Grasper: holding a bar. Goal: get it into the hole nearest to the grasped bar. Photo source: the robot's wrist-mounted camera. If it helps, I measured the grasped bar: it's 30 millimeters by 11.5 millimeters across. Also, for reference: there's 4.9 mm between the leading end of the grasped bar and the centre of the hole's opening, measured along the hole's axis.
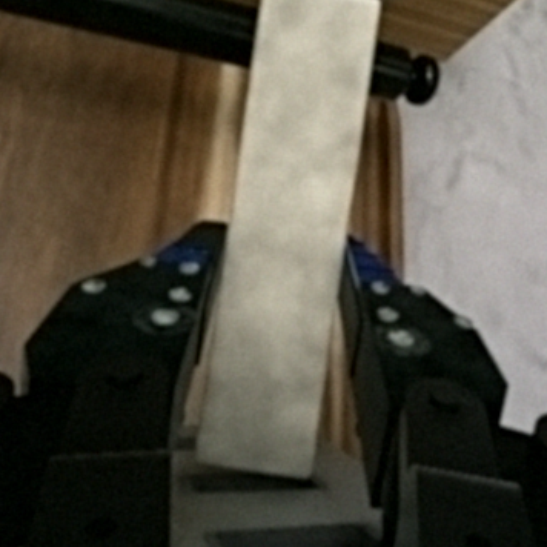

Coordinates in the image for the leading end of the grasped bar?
(254,461)
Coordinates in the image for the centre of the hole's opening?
(253,481)
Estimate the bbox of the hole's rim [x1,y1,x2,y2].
[185, 472, 322, 493]
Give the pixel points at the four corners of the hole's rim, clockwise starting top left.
(185,474), (304,472), (322,488), (194,493)
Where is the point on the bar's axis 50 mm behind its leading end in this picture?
(282,272)
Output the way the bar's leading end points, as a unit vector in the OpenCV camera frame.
[-0.15, 0.99, 0.00]
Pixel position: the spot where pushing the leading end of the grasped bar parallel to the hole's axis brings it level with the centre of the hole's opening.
(252,481)
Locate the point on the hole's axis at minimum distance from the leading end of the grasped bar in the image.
(256,461)
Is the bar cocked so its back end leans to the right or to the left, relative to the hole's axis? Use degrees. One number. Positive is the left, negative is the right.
-1
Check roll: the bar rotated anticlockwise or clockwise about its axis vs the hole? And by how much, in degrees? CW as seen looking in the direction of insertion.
Clockwise, 22°
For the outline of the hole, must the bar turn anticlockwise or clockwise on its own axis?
Anticlockwise
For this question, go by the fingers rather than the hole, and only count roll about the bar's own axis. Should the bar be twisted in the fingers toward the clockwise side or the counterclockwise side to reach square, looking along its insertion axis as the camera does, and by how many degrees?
the counterclockwise side, 8 degrees
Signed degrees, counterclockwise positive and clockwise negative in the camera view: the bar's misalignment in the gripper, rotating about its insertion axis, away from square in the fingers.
-8°
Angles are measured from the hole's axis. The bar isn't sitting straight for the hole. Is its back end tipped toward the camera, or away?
Toward
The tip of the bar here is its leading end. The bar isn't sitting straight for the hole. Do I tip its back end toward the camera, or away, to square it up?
Away
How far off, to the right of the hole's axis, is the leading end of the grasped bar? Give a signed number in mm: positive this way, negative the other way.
-0.3
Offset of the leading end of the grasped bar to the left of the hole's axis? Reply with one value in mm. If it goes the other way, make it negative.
0.3
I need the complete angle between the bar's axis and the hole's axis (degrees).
14°
